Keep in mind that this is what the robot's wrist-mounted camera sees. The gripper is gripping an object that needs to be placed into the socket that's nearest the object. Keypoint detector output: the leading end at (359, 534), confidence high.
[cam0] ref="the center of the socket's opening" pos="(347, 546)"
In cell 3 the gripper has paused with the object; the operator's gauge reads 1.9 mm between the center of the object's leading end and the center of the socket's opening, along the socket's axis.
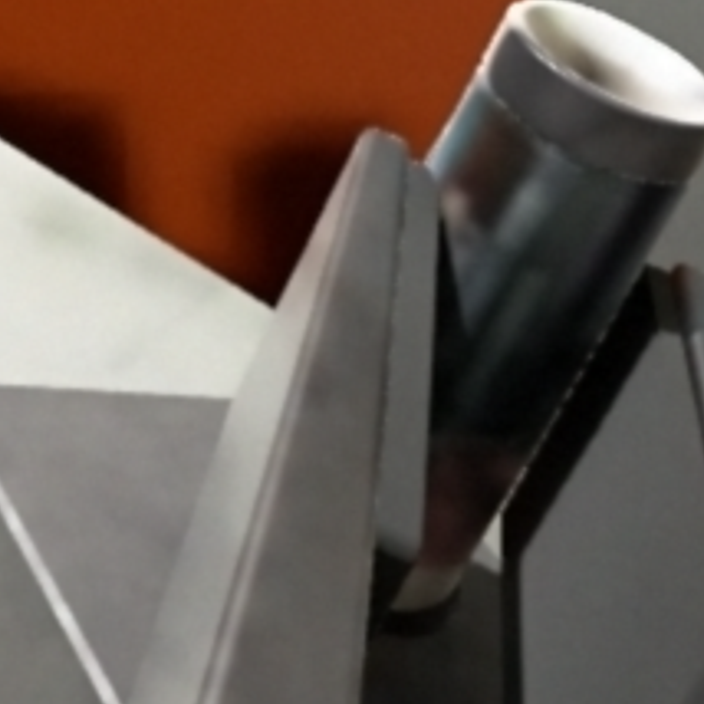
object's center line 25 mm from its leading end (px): (476, 320)
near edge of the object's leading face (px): (327, 591)
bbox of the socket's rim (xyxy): [233, 464, 460, 636]
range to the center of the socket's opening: 16.9 cm
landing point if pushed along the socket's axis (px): (350, 550)
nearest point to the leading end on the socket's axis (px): (356, 530)
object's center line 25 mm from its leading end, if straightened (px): (484, 311)

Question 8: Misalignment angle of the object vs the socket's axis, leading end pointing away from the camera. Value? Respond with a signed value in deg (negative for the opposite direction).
5.4

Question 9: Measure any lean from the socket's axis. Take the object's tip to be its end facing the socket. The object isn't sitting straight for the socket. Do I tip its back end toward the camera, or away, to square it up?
Away
